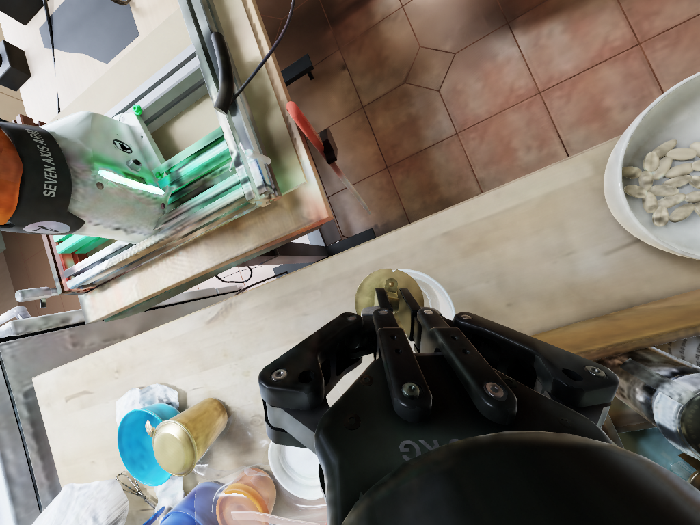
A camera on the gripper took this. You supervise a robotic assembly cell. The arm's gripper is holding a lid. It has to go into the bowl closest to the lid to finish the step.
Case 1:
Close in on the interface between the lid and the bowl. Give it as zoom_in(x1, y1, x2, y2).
zoom_in(280, 180, 500, 400)
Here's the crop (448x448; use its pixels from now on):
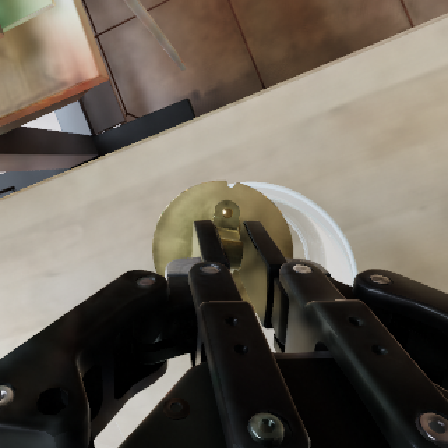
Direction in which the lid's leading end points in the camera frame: [0.10, 0.10, 0.99]
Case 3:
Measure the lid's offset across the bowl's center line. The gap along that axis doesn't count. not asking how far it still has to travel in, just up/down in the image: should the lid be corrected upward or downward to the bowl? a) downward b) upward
a
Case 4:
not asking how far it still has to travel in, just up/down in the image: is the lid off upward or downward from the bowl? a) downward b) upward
b
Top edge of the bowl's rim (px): (252, 197)
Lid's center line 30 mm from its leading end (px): (227, 255)
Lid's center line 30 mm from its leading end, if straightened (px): (214, 266)
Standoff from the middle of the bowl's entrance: 9.8 mm
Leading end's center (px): (221, 249)
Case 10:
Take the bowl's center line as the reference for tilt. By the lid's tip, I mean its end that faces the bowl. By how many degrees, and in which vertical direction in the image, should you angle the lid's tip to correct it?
7° up
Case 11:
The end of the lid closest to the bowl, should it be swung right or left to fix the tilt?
It should be swung right.
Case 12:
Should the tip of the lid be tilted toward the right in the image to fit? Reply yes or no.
yes
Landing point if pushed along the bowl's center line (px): (223, 244)
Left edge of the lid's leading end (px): (152, 246)
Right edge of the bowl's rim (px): (353, 298)
